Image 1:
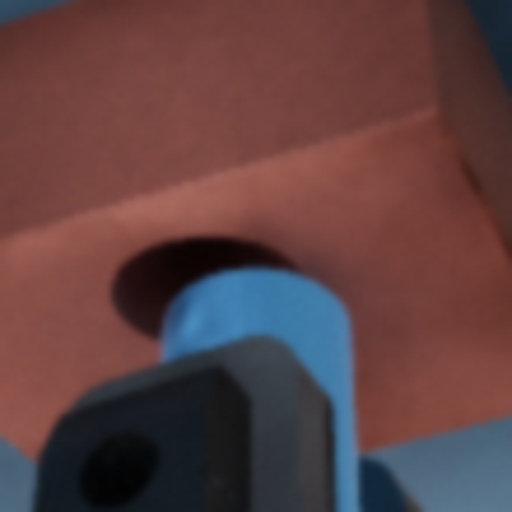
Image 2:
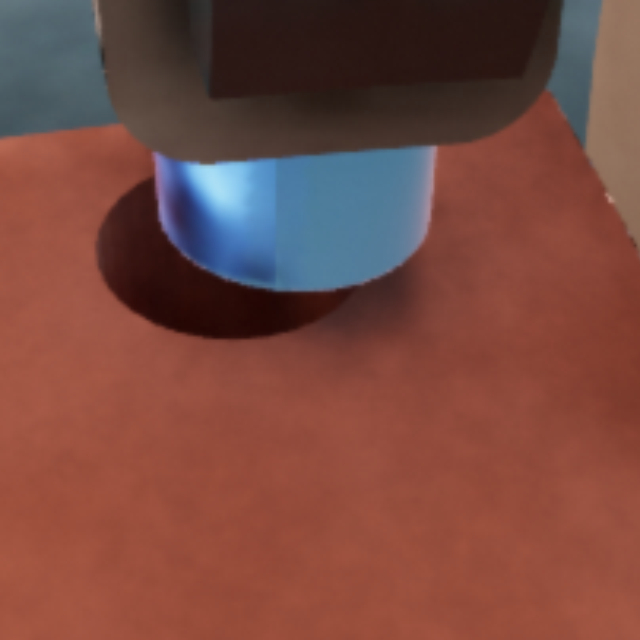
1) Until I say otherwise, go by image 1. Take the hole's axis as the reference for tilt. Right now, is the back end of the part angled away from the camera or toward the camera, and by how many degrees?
Toward the camera, 5 degrees
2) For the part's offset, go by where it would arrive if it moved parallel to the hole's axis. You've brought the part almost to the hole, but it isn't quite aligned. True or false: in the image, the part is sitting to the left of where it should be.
False
